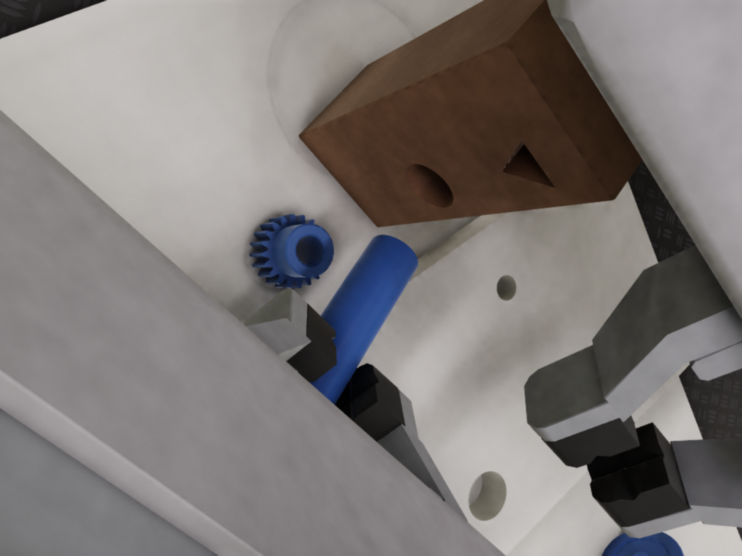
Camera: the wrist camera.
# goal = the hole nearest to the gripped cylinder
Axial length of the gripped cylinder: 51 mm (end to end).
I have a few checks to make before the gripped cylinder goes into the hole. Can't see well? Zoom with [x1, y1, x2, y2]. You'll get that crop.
[200, 100, 500, 400]
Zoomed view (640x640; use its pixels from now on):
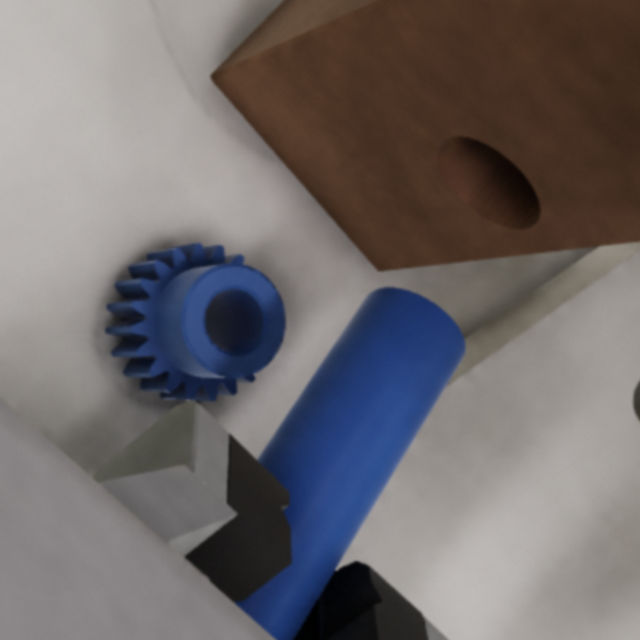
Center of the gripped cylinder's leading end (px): [416, 323]
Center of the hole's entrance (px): [487, 183]
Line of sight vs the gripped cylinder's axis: 58°
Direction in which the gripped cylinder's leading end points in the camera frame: [0.47, -0.74, 0.48]
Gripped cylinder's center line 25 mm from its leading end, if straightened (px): [293, 472]
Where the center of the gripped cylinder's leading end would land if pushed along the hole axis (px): [505, 216]
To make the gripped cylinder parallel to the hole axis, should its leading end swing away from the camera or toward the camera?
Toward
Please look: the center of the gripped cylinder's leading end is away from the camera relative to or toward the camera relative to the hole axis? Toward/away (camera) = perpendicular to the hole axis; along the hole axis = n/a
Away
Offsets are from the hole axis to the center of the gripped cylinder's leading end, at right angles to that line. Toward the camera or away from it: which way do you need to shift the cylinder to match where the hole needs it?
Toward
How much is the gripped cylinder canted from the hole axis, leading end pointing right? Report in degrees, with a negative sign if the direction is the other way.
-6
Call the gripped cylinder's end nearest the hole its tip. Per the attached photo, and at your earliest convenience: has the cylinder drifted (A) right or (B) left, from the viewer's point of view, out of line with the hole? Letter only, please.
A
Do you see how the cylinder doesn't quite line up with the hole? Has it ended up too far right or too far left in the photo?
It's ended up too far right.
